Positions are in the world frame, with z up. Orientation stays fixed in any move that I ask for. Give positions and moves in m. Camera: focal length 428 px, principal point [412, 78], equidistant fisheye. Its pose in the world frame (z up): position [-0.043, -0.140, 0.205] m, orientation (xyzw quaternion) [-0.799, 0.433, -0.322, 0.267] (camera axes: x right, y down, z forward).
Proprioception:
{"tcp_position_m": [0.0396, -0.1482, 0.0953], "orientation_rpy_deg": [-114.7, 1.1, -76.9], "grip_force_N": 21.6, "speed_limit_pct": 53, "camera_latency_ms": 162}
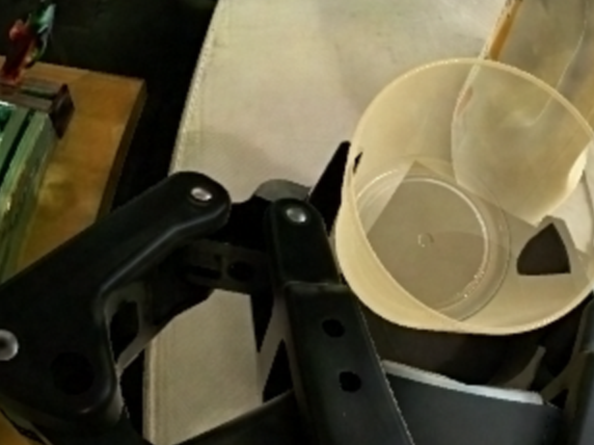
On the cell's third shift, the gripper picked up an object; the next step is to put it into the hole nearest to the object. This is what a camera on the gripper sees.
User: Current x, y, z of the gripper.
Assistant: [0.0396, -0.1482, 0.0953]

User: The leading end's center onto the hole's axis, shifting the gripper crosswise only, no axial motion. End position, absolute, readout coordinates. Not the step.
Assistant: [0.0342, -0.1759, 0.0953]

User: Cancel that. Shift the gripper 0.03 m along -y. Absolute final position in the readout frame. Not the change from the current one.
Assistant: [0.0396, -0.1782, 0.0953]

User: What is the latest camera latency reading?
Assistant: 162 ms
